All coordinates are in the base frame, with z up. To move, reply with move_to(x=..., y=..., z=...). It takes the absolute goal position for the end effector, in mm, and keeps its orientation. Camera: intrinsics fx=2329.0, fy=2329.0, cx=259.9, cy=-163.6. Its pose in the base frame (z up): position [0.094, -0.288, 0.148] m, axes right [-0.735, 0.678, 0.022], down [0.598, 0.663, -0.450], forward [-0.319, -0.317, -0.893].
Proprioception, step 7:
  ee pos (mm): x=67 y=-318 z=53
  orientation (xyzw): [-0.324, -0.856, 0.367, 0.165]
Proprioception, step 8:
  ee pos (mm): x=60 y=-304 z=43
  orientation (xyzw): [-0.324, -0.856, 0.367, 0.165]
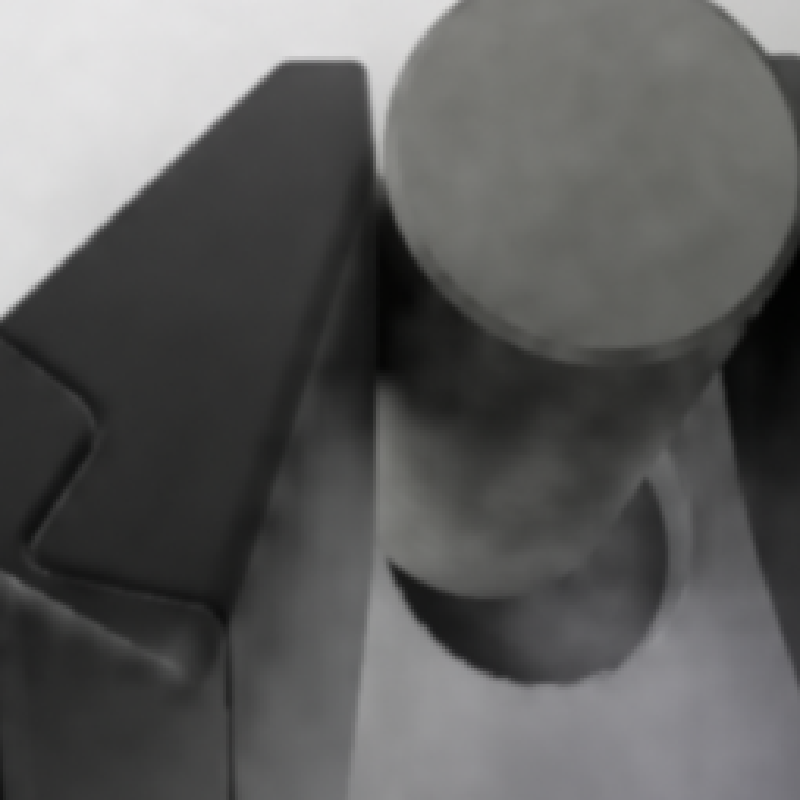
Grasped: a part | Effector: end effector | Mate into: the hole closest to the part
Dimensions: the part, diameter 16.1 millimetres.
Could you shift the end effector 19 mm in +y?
move_to(x=60, y=-285, z=43)
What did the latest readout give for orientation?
[-0.324, -0.856, 0.367, 0.165]
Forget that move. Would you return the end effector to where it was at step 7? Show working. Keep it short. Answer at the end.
Now at x=60 y=-304 z=43
Move by x=7 y=-14 z=10
x: 60 + 7 = 67
y: -304 - 14 = -318
z: 43 + 10 = 53
=> move_to(x=67, y=-318, z=53)
